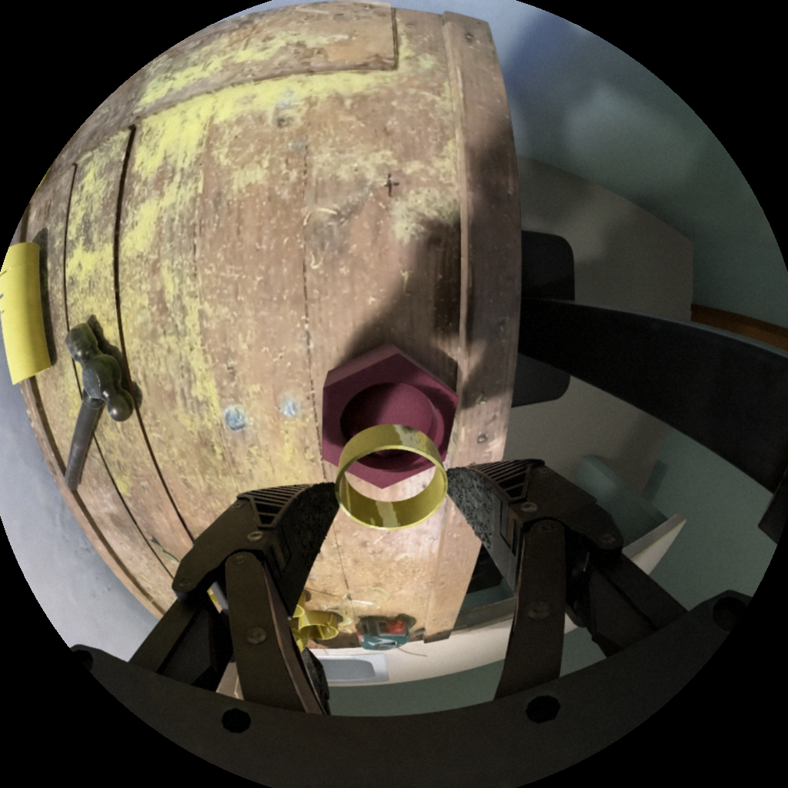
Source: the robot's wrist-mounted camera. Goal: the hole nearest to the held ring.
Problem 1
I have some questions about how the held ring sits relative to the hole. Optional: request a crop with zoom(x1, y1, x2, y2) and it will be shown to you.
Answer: zoom(300, 310, 520, 530)
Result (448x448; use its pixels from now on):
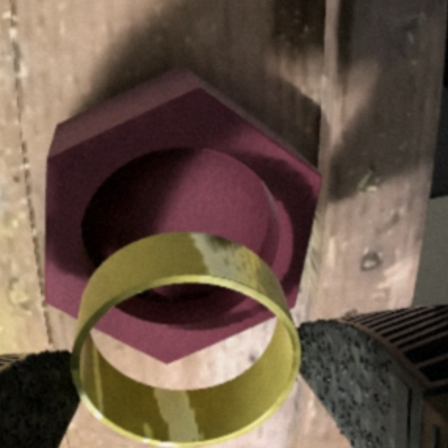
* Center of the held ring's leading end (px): [183, 319]
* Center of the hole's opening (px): [181, 242]
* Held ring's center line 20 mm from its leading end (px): [187, 371]
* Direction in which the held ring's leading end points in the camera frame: [-0.06, -0.37, 0.93]
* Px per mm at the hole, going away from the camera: 3.2
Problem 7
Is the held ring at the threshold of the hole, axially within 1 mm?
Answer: No
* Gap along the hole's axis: 24 mm
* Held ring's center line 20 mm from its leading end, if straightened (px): [195, 369]
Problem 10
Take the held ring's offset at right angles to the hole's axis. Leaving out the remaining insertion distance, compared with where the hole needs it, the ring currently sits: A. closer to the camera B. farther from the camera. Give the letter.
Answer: B
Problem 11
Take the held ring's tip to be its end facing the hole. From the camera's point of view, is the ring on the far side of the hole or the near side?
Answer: The far side
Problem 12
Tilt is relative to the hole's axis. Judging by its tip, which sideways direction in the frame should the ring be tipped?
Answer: Left
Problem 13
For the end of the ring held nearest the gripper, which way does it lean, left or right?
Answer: left
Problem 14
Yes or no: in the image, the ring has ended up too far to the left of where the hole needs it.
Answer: Yes
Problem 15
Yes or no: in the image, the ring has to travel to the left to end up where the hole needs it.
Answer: No
